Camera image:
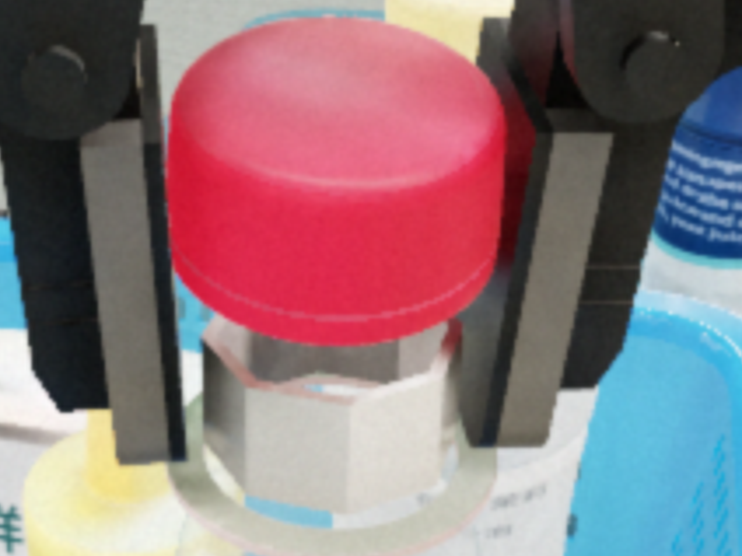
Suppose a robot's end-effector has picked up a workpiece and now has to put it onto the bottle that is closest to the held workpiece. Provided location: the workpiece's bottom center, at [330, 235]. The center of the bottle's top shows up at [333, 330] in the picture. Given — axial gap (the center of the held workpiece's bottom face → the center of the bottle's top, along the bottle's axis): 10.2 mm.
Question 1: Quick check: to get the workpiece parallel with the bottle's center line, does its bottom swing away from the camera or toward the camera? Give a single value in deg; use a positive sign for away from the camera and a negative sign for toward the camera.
-10

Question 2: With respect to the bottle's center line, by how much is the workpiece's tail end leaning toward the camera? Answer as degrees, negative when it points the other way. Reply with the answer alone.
10
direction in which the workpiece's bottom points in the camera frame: [-0.02, 0.79, 0.61]
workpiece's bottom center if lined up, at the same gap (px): [335, 236]
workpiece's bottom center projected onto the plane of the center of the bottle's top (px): [328, 328]
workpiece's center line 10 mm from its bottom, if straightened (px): [332, 137]
